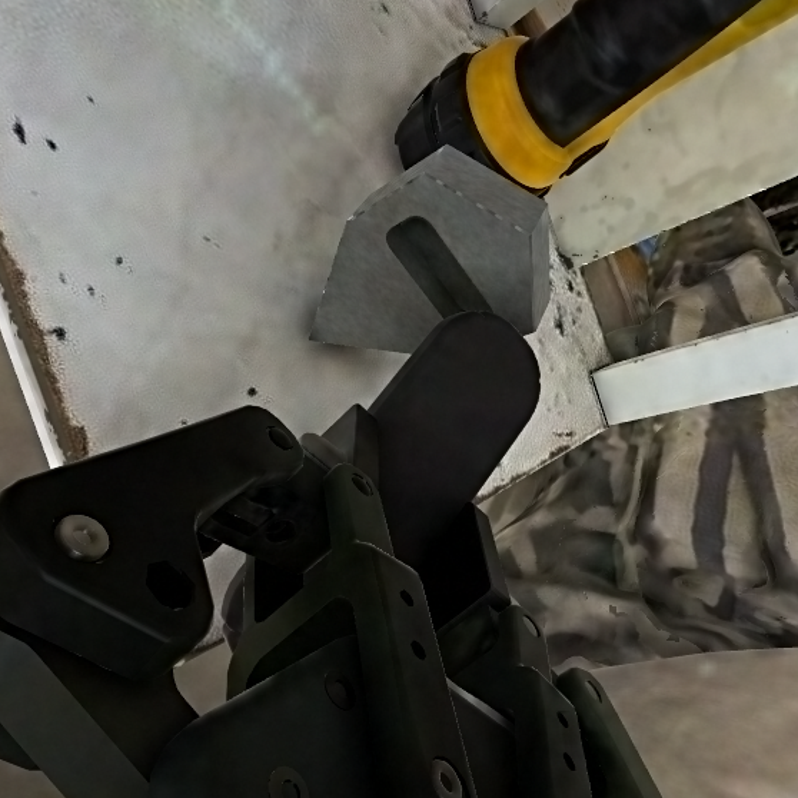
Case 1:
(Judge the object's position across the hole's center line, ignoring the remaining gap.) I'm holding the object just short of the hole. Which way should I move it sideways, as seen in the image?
Left.
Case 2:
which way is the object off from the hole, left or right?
right
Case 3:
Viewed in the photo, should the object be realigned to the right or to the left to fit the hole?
Left
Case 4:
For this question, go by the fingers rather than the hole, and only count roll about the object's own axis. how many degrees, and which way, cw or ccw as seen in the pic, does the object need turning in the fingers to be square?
3.3° ccw
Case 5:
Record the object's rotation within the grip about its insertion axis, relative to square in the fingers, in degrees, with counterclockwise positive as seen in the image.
-3.3°
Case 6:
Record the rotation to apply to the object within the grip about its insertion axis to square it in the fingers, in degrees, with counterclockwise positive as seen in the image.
+3.3°
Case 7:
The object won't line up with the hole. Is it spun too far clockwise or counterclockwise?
It's spun 3.5° too far counterclockwise.
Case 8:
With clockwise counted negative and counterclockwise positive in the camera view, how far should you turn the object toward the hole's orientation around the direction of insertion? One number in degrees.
-3.5°
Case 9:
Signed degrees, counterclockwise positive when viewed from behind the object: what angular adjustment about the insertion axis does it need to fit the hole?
-3.5
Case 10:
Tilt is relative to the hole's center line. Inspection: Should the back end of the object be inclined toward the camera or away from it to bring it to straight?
The back end should be inclined 21.0° toward the camera.
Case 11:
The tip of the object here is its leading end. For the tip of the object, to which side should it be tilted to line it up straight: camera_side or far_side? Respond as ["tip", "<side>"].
["tip", "far_side"]
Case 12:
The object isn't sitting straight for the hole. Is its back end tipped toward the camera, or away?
Away
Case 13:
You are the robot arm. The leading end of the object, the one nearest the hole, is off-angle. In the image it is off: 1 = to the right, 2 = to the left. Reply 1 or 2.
1
